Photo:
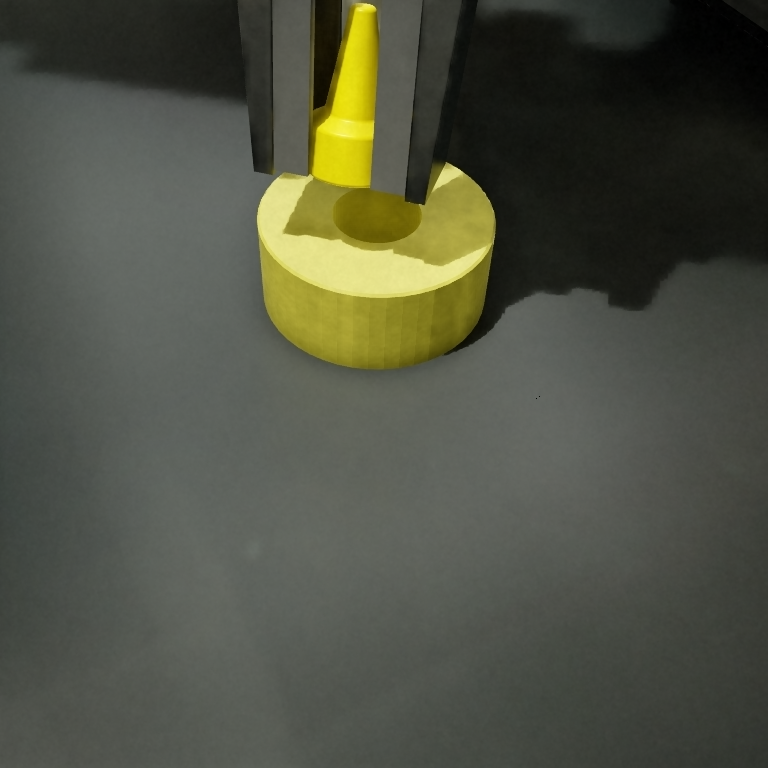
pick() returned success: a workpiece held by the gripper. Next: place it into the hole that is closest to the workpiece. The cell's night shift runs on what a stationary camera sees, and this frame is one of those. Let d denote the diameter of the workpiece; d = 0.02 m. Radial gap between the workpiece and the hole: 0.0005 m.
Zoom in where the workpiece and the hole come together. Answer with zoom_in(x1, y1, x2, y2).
zoom_in(190, 0, 570, 380)
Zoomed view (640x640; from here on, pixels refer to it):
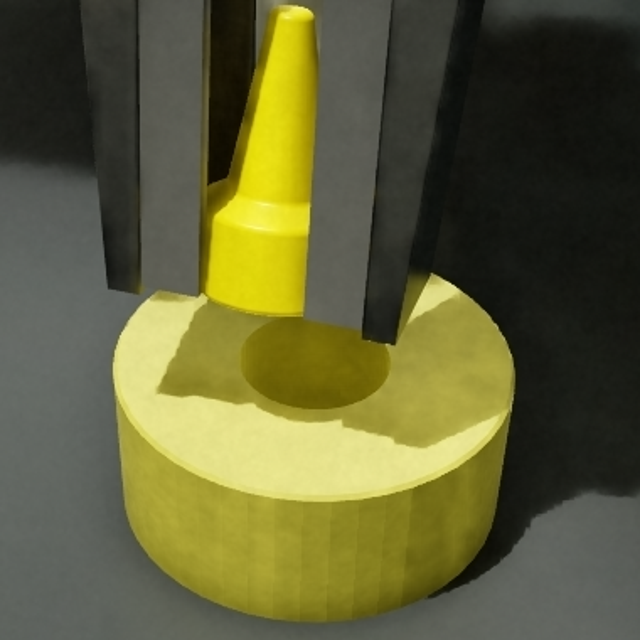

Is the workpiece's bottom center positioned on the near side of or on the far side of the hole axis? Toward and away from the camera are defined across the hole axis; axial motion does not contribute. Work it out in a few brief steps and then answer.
Bottom at (271, 287), hole at (314, 360)
Gap along the axis ≈ 16.6 mm
Pushed straight in, it lands at (270, 389)
Its miss has a component of 30.3 px to the near side
Scale that way ≈ 4.62 px/mm
Offset = 30.3 / 4.62 = 6.6 mm
=> near side

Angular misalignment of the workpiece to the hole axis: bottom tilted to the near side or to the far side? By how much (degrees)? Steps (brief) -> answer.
If it were straight, the workpiece would be seen about 54° from end-on
It's seen about 68° from end-on
Its top leans 68 - 54 = 14° to the far side, so its bottom points to the near side
=> 14 deg to the near side

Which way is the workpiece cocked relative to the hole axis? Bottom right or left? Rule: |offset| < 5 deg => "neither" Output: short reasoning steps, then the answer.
Bottom at (271, 287)
30 mm back along its center line: (289, 44)
If it were straight, that would be at (273, 67)
The difference has a component of 15.3 px right
At about 8.66 px/mm, that's 15.3 / 8.66 = 1.8 mm
Its top leans asin(1.8 / 30) = 3° that way, so its bottom points left
=> neither

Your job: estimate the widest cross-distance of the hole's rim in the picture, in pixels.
152

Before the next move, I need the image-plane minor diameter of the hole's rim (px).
95
